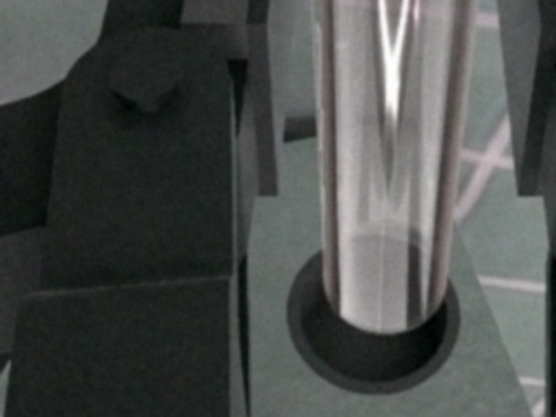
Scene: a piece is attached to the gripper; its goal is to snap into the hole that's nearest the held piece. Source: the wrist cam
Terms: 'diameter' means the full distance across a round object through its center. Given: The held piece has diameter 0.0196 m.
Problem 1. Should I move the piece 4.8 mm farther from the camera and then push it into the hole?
No. That move goes the wrong way. Tilt the piece's back end 5° right and 5° farther from the camera, pivoting on its leading end. Move the piece 4.8 mm closer to the camera. Then guide it straight in.
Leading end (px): (385, 276)
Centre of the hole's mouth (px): (374, 311)
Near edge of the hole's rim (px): (359, 380)
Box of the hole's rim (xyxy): [299, 245, 446, 382]
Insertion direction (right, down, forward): [-0.15, 0.69, 0.71]
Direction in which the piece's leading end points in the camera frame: [-0.06, 0.64, 0.76]
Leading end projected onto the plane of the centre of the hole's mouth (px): (383, 284)
